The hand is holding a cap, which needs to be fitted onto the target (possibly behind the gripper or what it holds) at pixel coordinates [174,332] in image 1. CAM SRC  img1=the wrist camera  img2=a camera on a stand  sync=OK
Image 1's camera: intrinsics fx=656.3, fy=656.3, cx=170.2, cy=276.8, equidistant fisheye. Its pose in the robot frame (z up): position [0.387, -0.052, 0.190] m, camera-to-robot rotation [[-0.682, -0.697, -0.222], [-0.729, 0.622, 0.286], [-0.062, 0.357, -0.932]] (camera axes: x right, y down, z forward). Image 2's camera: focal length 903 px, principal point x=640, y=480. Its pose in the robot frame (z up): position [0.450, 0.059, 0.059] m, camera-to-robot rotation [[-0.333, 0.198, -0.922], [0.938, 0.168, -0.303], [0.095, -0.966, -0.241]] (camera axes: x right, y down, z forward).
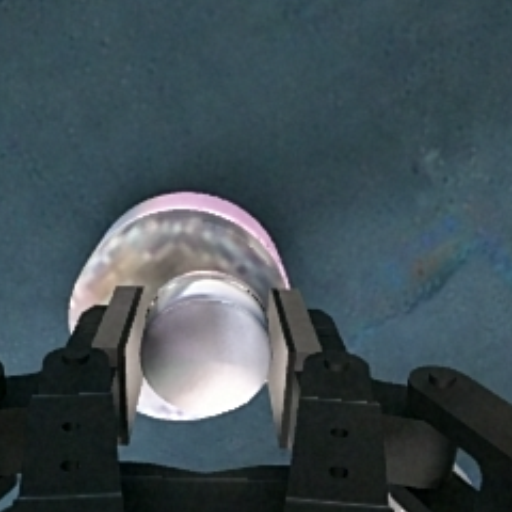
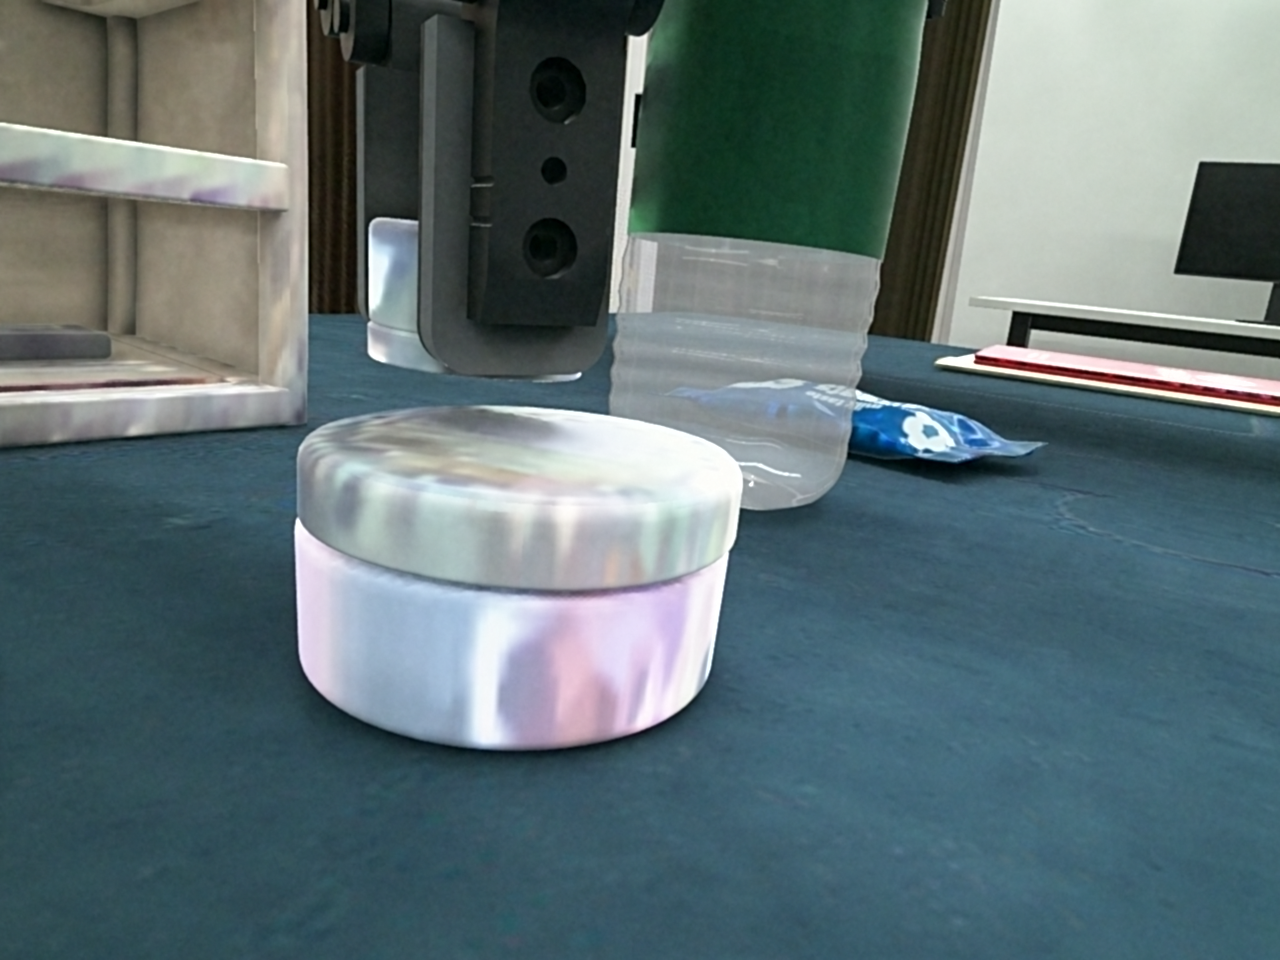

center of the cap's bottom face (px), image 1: x=206, y=324
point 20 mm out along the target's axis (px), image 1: x=169, y=368
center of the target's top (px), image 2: x=536, y=435
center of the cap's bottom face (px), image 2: x=477, y=368
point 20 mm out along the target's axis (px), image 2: x=546, y=288
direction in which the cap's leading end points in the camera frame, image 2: [-0.09, 0.96, 0.25]
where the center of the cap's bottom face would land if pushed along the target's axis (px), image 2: x=474, y=422
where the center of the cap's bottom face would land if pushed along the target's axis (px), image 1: x=207, y=311

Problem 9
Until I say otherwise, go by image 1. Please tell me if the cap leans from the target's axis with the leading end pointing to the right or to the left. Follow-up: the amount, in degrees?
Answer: 0°

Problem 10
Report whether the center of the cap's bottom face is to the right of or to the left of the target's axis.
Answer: right

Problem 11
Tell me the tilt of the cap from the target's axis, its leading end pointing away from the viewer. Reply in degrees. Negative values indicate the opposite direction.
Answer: 0

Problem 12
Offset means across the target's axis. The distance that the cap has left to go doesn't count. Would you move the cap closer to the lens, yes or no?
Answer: No

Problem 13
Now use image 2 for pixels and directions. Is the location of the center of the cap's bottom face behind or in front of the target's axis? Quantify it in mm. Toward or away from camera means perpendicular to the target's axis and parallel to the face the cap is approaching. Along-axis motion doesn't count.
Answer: behind, 5.8 mm

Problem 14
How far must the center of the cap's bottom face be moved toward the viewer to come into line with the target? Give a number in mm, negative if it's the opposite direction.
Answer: 5.8
